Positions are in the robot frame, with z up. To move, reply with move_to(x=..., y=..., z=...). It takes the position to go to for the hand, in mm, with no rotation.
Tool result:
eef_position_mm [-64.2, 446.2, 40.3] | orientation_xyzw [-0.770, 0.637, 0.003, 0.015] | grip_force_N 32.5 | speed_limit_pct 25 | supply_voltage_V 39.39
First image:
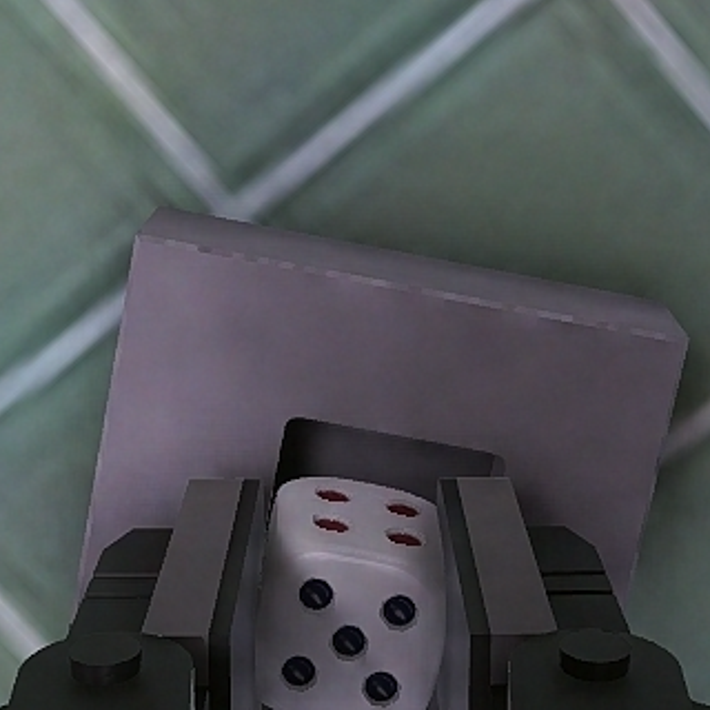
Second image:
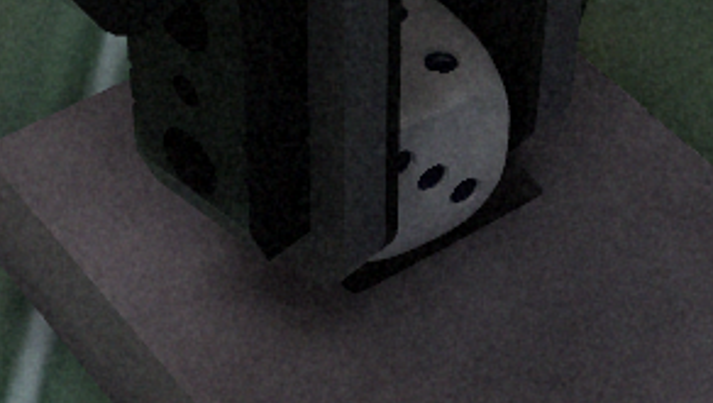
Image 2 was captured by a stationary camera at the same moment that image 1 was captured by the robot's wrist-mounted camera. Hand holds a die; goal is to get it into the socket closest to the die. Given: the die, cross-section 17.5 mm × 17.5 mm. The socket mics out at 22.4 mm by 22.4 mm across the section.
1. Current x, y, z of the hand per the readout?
[-64.2, 446.2, 40.3]
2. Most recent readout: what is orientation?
[-0.770, 0.637, 0.003, 0.015]
